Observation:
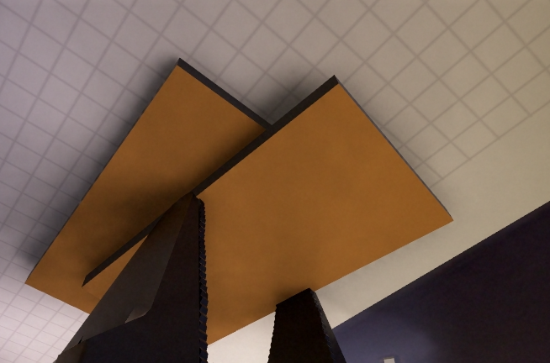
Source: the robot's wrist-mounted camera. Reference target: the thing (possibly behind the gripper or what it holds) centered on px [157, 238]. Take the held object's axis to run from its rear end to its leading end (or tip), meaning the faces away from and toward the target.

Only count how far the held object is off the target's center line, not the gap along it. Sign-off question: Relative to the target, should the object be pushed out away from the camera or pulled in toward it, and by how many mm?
Out away from the camera, 2.2 mm

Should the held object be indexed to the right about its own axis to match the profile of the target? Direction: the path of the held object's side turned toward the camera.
no

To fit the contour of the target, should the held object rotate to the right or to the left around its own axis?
left
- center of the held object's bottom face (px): x=244, y=243
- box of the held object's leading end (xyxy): [75, 72, 445, 342]
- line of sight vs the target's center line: 46°
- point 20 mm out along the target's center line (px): x=133, y=333
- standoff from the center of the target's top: 1.1 mm
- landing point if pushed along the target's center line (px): x=244, y=239
